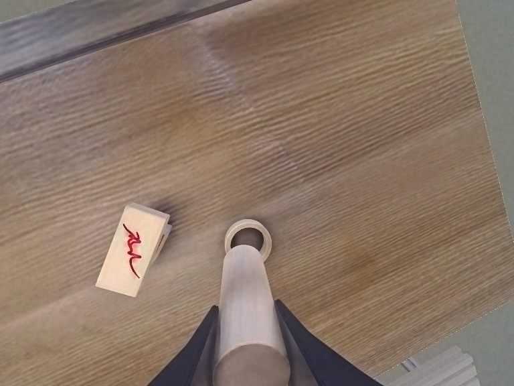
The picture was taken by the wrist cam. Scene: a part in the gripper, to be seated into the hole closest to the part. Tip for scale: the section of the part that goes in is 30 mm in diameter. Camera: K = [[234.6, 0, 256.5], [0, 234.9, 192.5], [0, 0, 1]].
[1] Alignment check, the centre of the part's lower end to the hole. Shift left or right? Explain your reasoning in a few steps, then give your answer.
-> Leading end at (243, 263), hole at (248, 245)
Gap along the axis ≈ 30.2 mm
Pushed straight in, it lands at (239, 250)
Its miss has a component of 10.0 px left
Scale that way ≈ 1.13 px/mm
Offset = 10.0 / 1.13 = 8.8 mm
Answer: Right

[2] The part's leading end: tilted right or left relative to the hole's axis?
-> Right

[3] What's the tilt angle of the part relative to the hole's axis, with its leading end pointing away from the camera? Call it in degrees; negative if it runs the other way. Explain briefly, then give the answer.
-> Leading end at (243, 263)
50 mm back along its center line: (246, 306)
If it were straight, that would be at (252, 298)
The difference has a component of 5.2 px away from the camera
At about 1.69 px/mm, that's 5.2 / 1.69 = 3.1 mm
Its back end leans asin(3.1 / 50) = 4° that way, so its leading end points towards the camera
Answer: -4

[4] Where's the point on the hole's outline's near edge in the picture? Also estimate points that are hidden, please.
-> (243, 228)

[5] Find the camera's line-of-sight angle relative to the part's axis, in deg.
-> 27

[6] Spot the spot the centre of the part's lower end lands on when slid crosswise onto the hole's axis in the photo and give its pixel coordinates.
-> (253, 258)

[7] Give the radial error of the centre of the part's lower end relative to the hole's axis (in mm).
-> 8.9
